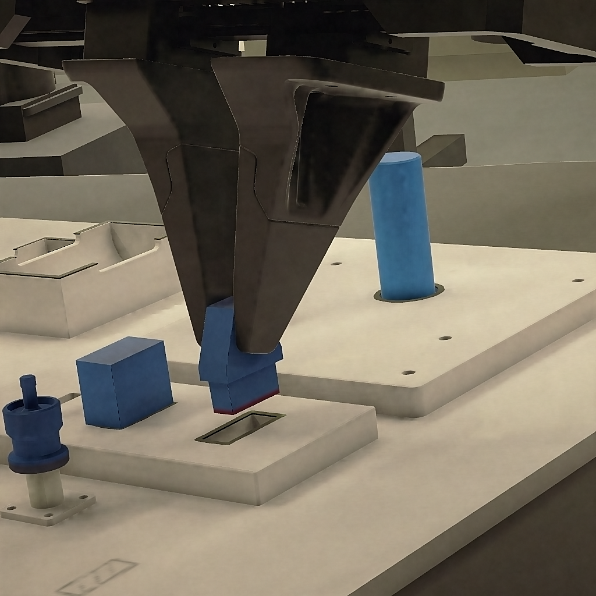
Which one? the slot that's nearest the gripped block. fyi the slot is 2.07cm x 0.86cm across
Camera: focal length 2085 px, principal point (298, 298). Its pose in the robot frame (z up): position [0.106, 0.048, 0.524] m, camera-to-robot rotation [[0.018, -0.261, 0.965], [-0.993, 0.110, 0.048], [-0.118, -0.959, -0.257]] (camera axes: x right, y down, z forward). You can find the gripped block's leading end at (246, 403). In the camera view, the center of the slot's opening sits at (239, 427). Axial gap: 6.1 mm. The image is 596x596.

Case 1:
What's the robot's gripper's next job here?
Shift the gripped block 2.6 mm left. Then push it straight in.
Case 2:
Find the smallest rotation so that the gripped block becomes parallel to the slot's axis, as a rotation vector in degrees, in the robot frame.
[1, -1, 0]
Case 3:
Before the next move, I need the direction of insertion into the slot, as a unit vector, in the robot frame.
[0.00, 0.00, -1.00]
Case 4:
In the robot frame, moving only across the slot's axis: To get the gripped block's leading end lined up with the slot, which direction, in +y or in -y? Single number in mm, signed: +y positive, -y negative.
2.5
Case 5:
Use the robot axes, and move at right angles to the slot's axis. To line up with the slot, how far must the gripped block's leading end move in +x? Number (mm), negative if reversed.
-0.4
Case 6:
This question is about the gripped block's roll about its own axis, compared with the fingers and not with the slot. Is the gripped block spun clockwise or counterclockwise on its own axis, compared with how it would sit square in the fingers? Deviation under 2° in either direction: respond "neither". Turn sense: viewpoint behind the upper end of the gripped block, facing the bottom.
neither
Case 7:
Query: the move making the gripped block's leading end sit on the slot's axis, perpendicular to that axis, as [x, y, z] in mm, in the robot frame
[-0.4, 2.5, 0.0]
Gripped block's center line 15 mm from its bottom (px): (238, 346)
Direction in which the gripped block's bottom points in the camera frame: [0.13, 0.96, 0.24]
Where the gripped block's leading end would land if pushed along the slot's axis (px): (249, 425)
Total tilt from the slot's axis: 1°
